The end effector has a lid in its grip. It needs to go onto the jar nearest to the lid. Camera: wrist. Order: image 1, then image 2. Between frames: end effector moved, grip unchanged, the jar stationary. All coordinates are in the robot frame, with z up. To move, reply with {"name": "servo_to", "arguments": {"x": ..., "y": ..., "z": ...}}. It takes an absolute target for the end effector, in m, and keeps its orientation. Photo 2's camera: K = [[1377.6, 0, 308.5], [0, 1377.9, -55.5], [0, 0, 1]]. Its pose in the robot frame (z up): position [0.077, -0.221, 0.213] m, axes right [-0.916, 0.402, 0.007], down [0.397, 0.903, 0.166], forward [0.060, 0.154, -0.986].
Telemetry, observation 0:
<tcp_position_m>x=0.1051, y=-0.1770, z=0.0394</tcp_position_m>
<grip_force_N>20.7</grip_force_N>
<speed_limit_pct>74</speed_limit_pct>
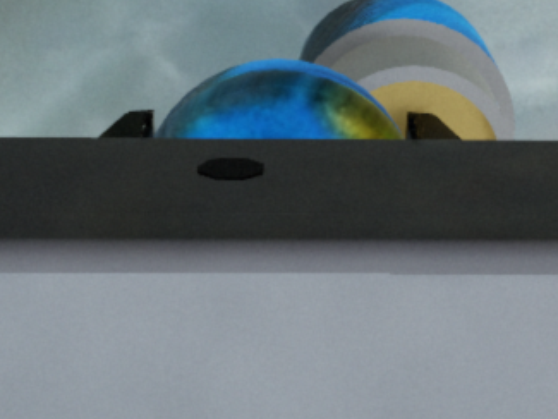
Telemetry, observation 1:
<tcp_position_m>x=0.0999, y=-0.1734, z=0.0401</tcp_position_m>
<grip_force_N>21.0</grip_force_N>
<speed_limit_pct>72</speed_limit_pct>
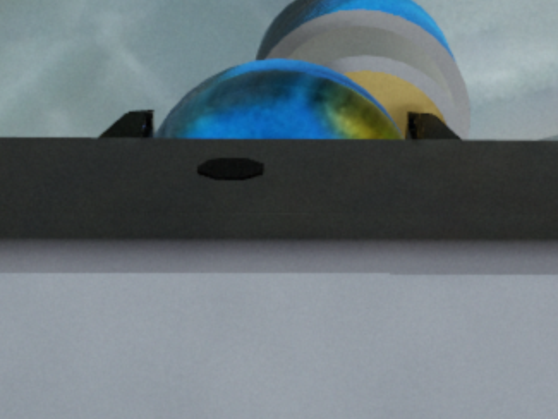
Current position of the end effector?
x=0.0999, y=-0.1734, z=0.0401
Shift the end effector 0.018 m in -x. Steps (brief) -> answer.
Now at x=0.0999, y=-0.1734, z=0.0401
Move by x=-0.0180, y=0.0000, z=0.0000
x: 0.0999 - 0.0180 = 0.0819
y: -0.1734 + 0.0000 = -0.1734
z: 0.0401 + 0.0000 = 0.0401
=> {"name": "servo_to", "arguments": {"x": 0.0819, "y": -0.1734, "z": 0.0401}}
